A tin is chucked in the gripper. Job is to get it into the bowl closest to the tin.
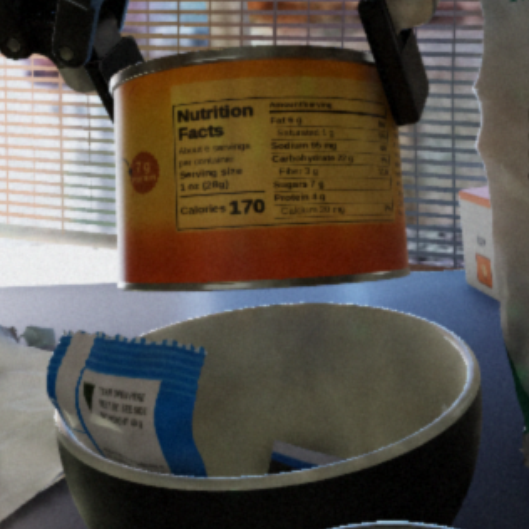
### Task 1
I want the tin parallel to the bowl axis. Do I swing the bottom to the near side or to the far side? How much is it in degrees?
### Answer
Far side, 13°
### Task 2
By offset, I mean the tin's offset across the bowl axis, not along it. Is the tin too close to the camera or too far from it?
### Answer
Too far
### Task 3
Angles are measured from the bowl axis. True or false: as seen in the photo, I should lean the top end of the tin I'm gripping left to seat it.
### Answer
True
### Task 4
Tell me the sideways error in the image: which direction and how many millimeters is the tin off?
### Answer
Right, 2.5 mm
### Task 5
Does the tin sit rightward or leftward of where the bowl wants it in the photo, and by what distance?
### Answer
Rightward, 2.5 mm
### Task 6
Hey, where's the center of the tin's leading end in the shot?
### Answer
(263, 280)
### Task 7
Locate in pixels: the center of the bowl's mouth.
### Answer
(265, 369)
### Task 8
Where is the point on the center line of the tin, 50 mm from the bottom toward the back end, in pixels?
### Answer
(255, 111)
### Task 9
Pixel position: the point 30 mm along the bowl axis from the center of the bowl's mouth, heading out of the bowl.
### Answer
(253, 265)
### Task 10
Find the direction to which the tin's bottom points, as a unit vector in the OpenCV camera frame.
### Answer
[0.05, 0.99, -0.14]
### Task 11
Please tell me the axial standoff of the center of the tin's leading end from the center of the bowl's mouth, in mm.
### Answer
22.3 mm
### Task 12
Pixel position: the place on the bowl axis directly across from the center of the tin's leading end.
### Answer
(256, 292)
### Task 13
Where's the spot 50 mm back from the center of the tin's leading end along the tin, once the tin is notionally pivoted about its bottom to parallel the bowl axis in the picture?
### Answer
(244, 110)
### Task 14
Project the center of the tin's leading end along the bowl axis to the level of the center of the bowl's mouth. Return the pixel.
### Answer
(272, 354)
